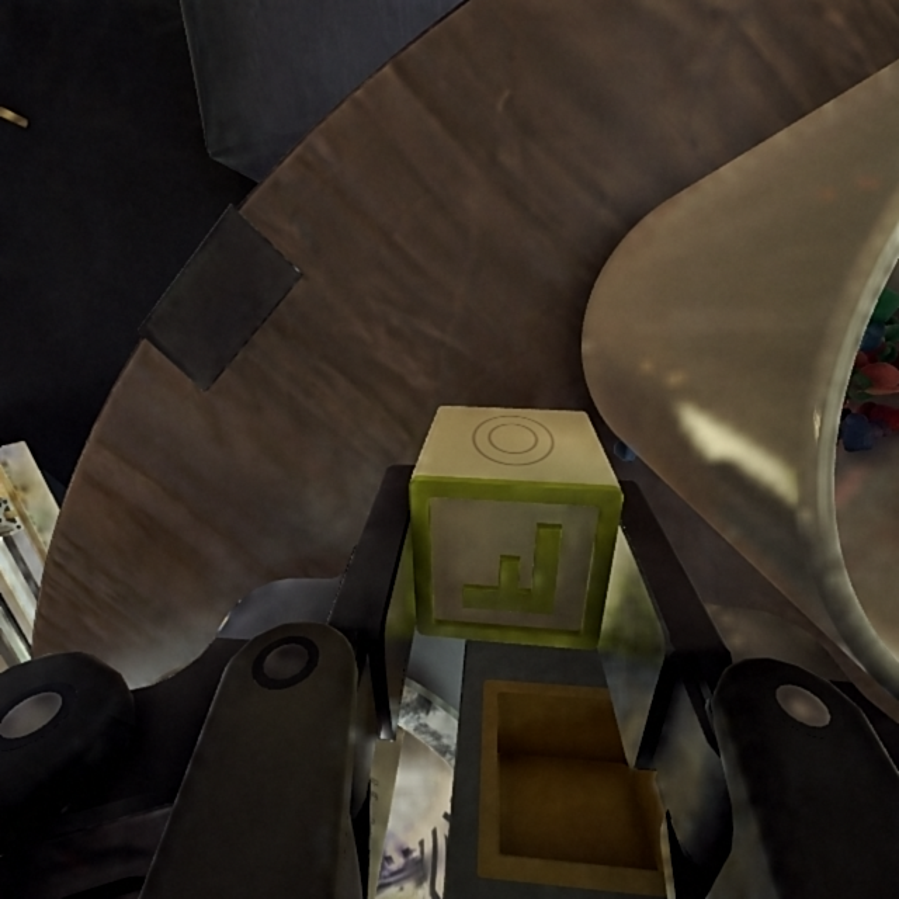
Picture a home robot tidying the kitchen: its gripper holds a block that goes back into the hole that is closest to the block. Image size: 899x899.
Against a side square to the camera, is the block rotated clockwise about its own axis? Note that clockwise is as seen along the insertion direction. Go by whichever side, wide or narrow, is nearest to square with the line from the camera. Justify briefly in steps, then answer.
Across its leading end, its midline runs from (430, 572) to (582, 584)
Square to the camera, that would run from (430, 570) to (583, 587)
So it's rolled about 3° counterclockwise
=> no
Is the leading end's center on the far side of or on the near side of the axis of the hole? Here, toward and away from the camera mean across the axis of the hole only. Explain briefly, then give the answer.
Leading end at (505, 578), hole at (578, 765)
Gap along the axis ≈ 31.3 mm
Pushed straight in, it lands at (498, 710)
Its miss has a component of 36.9 px to the far side
Scale that way ≈ 4.36 px/mm
Offset = 36.9 / 4.36 = 8.5 mm
=> far side
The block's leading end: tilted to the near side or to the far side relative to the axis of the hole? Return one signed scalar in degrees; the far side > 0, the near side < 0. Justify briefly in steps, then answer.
If it were straight, the block would be seen about 58° from end-on
It's seen about 50° from end-on
Its rear end leans 58 - 50 = 8° to the near side, so its leading end points to the far side
=> 8
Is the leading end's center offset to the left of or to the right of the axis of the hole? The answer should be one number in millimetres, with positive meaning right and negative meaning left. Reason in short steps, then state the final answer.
Leading end at (505, 578), hole at (578, 765)
Gap along the axis ≈ 31.3 mm
Pushed straight in, it lands at (498, 710)
Its miss has a component of 84.6 px left
Scale that way ≈ 5.29 px/mm
Offset = 84.6 / 5.29 = 16.0 mm
=> -16.0
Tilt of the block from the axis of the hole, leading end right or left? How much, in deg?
left, 2°
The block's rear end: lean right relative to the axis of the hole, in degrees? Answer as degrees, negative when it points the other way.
2
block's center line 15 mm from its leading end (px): (510, 511)
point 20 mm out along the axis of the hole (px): (589, 676)
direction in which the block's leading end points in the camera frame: [-0.01, 0.91, 0.42]
